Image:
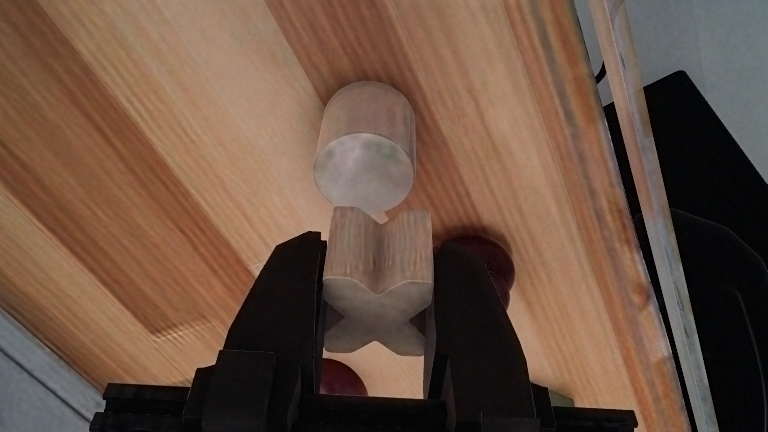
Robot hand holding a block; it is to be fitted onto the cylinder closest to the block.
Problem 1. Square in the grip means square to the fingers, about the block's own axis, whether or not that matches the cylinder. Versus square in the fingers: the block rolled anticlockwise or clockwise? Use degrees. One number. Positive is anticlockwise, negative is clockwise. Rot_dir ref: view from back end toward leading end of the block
+1

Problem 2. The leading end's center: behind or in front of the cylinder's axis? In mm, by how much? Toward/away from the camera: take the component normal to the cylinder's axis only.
Behind, 2.4 mm

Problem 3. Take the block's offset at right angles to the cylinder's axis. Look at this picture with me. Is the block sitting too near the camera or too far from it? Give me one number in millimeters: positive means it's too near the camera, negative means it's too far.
-2.4 mm

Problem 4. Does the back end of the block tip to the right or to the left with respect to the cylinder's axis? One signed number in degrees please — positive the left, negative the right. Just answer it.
0

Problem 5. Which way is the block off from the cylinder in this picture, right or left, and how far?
Right, 5.7 mm

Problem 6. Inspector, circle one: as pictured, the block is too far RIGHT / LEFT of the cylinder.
Right

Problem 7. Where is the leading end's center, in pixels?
(379, 246)

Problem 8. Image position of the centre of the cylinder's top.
(364, 176)

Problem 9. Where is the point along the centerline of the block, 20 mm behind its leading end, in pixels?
(377, 305)

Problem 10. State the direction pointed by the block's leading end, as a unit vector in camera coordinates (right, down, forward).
[0.03, -0.63, 0.77]

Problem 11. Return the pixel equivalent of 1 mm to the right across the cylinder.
3.6

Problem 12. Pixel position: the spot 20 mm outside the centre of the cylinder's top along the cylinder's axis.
(359, 221)

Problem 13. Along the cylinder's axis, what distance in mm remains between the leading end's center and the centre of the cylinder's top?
26.4 mm

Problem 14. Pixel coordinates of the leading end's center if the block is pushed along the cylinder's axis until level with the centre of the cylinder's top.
(383, 184)
